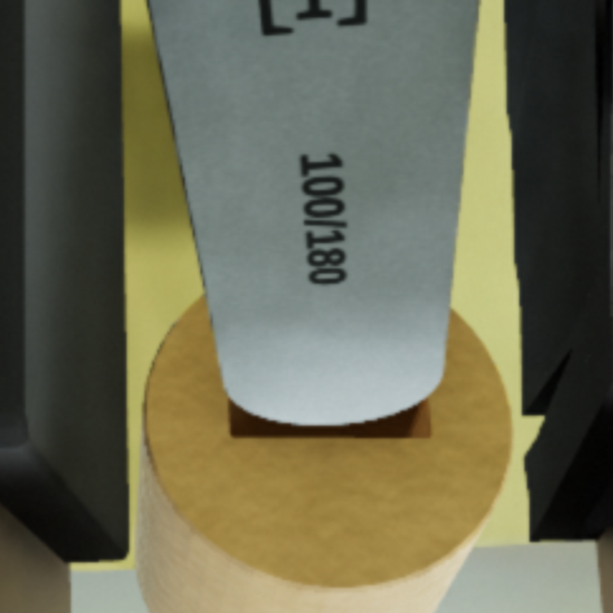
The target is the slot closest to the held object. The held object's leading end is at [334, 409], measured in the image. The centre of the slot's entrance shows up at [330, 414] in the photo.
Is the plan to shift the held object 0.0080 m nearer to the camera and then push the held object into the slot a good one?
Not yet. That move goes the wrong way. Swing the held object's rear end 8° to the right and 5° further from the camera, pivoting on its leading end. Move the held object 0.0080 m further from the camera. Then push it straight in.
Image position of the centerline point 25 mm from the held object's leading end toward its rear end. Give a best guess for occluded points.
[327, 279]
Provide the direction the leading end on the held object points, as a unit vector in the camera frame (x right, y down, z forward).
[0.08, 0.39, 0.92]
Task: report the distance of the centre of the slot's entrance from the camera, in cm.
16.7 cm
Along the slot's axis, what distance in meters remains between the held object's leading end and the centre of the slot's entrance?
0.0168 m
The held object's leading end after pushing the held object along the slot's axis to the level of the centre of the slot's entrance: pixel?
[312, 481]
